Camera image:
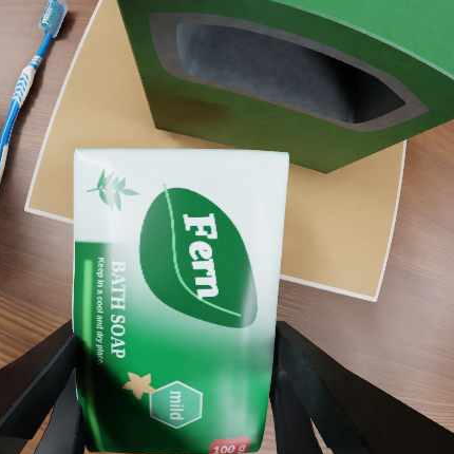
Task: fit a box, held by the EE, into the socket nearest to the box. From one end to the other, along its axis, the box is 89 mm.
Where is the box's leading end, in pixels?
(182, 152)
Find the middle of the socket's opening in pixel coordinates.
(290, 77)
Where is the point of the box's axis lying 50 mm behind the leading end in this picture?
(179, 330)
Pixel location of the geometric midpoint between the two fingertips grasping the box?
(180, 334)
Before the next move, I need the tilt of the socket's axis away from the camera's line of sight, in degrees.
60°
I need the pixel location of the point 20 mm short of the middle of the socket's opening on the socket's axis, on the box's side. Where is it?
(276, 152)
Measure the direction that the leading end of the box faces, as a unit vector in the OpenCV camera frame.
[0.02, -1.00, -0.03]
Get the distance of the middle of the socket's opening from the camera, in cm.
8.6 cm
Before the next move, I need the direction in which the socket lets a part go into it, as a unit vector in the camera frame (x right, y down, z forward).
[0.24, -0.97, -0.01]
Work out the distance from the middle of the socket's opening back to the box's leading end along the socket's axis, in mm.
21.2 mm
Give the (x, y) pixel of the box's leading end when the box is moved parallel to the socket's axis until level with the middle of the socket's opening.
(200, 85)
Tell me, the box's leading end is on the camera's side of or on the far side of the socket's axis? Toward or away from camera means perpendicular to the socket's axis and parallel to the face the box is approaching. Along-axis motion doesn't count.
Far side
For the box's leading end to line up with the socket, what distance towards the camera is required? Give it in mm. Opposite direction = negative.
17.0
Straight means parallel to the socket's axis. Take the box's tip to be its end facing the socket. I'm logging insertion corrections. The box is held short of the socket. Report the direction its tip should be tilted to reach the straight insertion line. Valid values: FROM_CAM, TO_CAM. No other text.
FROM_CAM
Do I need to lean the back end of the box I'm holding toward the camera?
Yes.
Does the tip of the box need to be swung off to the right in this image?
Yes.
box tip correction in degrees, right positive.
13
